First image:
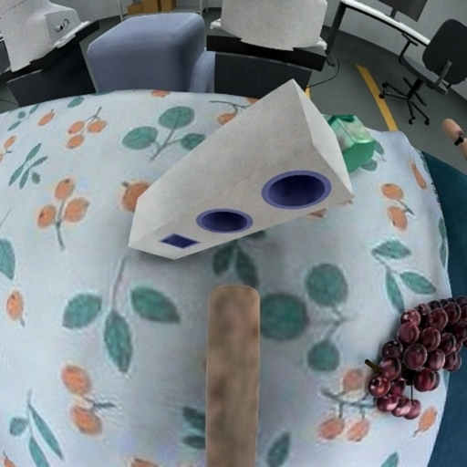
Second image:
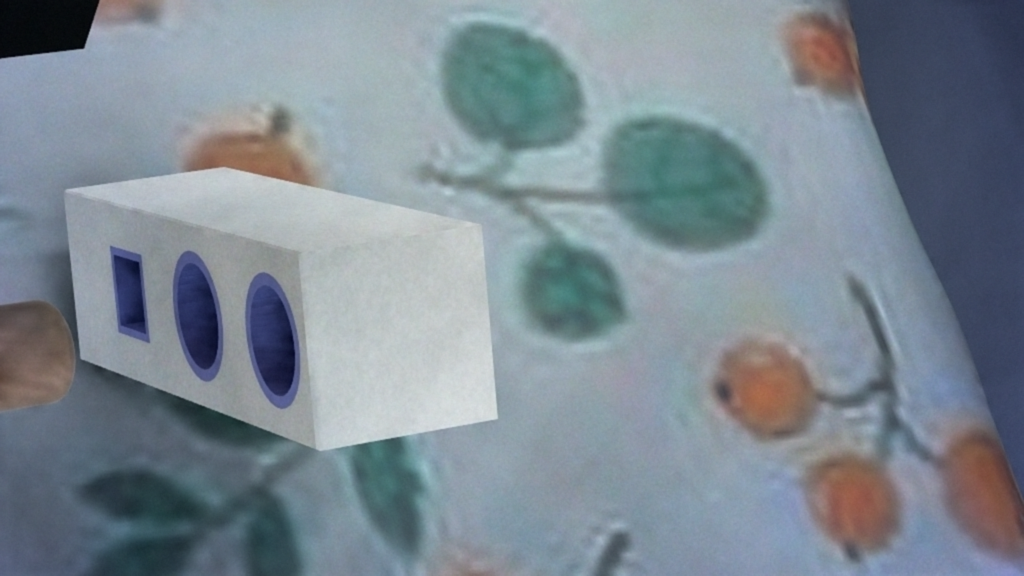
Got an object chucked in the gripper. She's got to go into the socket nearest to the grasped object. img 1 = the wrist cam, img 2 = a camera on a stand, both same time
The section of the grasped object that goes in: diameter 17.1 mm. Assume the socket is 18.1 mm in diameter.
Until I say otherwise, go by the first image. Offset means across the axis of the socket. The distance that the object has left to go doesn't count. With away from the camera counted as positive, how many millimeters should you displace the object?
3.3 mm
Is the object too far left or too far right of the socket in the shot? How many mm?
Right, 4.2 mm
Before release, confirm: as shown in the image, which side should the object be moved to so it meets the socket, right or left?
Left
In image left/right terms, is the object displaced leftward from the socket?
No
